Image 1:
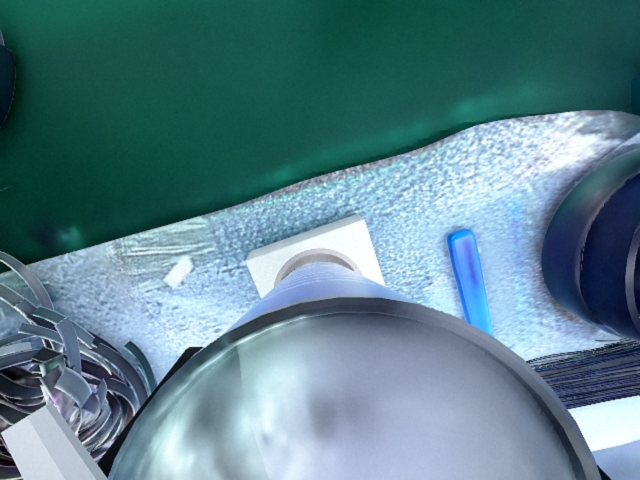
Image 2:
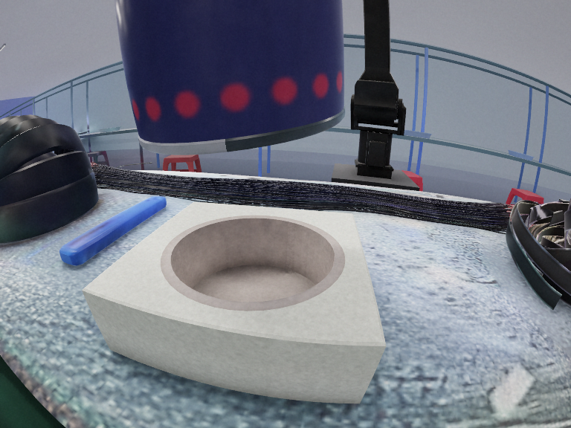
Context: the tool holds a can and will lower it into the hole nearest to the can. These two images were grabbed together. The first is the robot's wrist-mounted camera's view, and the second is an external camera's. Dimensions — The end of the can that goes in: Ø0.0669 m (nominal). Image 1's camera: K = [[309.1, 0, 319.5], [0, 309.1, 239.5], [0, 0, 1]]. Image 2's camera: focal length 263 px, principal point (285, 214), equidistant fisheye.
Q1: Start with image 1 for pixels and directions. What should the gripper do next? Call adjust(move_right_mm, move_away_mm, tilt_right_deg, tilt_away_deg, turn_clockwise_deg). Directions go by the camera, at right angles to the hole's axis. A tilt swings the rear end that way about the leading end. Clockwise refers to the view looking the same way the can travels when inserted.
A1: adjust(0.3, 8.3, 0, 15, 0)
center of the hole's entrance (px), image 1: (319, 293)
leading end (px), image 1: (321, 312)
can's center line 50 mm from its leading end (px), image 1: (324, 332)
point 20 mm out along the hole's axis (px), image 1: (321, 303)
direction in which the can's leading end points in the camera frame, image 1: [-0.02, 0.04, 1.00]
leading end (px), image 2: (240, 116)
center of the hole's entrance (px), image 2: (252, 248)
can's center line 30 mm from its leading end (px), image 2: (230, 26)
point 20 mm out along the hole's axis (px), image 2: (251, 203)
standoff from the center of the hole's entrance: 52.8 mm
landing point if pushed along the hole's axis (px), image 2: (243, 258)
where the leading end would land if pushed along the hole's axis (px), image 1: (318, 283)
